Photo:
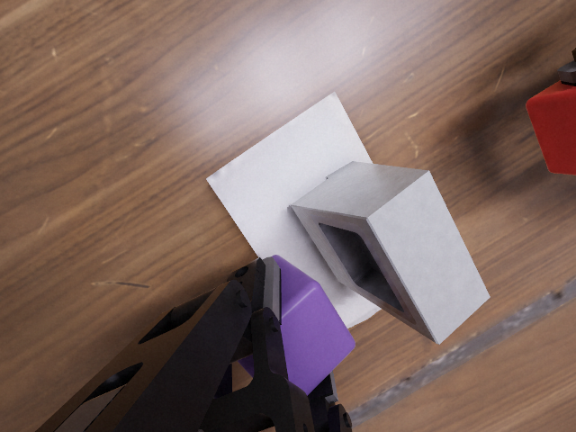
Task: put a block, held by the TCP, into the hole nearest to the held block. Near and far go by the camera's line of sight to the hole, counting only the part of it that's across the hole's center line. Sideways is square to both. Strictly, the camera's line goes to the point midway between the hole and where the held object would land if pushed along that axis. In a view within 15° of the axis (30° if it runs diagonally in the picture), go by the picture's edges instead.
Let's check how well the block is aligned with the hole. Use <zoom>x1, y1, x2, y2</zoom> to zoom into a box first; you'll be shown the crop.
<zoom>170, 132, 470, 432</zoom>
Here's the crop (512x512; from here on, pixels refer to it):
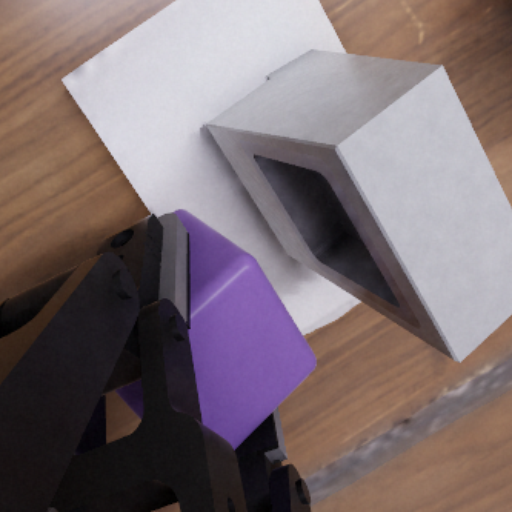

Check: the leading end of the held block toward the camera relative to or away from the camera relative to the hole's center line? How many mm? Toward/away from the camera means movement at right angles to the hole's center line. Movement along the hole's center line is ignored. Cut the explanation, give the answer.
away, 0.3 mm

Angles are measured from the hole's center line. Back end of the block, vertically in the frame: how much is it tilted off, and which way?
3.4°, down

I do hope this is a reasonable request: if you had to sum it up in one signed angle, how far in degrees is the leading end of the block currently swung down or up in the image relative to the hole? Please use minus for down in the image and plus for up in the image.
+3.4°

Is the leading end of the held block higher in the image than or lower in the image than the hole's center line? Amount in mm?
higher, 0.6 mm

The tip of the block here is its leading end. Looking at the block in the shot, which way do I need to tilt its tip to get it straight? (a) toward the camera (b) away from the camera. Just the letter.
a

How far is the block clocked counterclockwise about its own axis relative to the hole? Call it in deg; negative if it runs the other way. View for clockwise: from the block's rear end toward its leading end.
-9.9

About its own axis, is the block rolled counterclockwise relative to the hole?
no

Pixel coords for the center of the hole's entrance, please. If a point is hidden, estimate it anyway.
(319, 223)

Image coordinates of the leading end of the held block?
(247, 278)

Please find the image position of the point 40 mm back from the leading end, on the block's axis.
(132, 381)

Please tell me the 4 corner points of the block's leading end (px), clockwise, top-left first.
(181, 203), (255, 253), (323, 363), (241, 295)

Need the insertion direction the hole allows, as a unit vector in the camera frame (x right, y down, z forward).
[0.80, -0.57, 0.20]

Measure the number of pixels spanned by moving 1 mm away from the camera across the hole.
1.0

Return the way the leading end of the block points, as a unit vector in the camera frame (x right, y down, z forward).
[0.76, -0.59, 0.27]

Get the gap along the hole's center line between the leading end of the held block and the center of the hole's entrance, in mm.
25.8 mm

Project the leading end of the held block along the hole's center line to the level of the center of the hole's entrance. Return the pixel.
(317, 222)

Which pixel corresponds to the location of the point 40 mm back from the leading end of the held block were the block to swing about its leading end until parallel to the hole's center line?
(128, 373)

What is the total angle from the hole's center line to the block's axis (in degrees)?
4.7 deg
